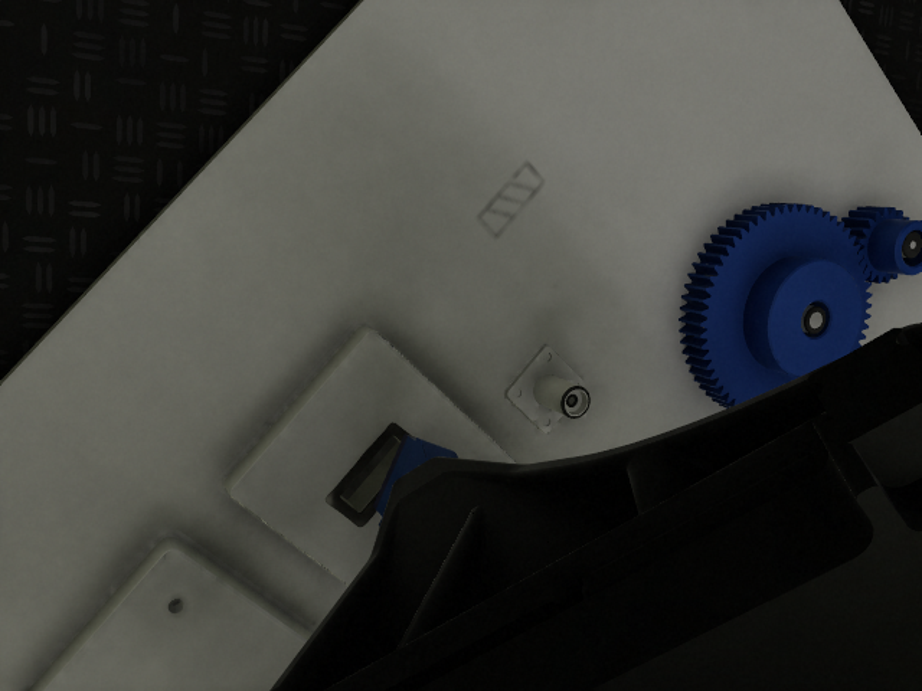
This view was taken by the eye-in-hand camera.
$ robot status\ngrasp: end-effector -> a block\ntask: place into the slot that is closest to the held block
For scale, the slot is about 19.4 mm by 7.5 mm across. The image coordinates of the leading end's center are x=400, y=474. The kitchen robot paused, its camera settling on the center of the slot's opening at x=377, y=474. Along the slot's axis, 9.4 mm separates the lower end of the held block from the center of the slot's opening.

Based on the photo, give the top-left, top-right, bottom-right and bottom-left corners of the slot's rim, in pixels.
x=392, y=434, x=414, y=452, x=361, y=515, x=338, y=497
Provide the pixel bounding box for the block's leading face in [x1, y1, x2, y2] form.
[372, 433, 428, 514]
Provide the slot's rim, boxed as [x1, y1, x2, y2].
[338, 434, 414, 515]
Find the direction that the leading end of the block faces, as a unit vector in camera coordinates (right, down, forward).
[-0.40, -0.19, 0.89]
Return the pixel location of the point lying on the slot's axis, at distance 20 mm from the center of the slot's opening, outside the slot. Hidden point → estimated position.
x=406, y=501
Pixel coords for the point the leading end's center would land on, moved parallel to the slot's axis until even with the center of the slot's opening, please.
x=387, y=462
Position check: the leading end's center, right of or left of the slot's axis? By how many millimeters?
Right, 2.6 mm
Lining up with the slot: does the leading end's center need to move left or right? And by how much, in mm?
Left, 2.6 mm
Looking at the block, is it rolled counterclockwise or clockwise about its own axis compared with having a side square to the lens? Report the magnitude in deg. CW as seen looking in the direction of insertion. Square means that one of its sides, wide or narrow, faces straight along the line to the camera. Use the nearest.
Counterclockwise, 21 deg
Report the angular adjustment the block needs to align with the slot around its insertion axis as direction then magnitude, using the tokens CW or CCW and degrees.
CW 19
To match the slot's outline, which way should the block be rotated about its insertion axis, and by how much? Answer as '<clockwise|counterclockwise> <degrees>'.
clockwise 19
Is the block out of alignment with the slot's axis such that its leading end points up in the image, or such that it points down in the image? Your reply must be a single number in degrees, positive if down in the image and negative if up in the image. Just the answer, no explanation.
-1
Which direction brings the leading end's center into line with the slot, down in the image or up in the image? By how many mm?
Down, 2.7 mm
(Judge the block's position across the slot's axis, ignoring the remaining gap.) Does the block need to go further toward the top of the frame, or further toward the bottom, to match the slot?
Further toward the bottom
